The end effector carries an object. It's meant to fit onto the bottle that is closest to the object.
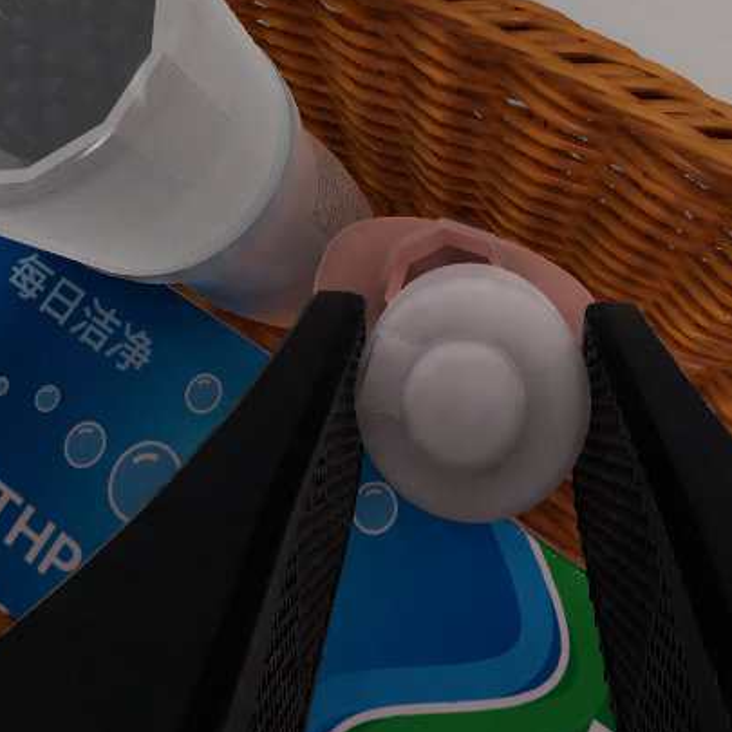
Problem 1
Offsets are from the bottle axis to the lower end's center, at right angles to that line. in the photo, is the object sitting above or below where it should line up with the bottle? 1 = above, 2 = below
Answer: 2
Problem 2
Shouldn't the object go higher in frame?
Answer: Yes
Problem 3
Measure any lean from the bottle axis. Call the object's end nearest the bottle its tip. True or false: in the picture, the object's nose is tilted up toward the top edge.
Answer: True
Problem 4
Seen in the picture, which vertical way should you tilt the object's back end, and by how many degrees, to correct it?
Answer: Up, 14.2°
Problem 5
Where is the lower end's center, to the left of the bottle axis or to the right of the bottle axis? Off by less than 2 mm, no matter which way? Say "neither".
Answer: Right
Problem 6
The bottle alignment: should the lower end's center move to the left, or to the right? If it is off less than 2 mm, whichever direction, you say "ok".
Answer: Left
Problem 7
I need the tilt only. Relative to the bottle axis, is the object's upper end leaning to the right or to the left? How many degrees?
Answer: 0.7° right
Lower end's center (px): [471, 366]
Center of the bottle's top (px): [448, 292]
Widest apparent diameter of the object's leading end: 214 px
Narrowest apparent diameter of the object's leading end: 203 px
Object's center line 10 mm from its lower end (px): [471, 387]
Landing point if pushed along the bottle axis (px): [471, 367]
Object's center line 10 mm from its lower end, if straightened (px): [469, 364]
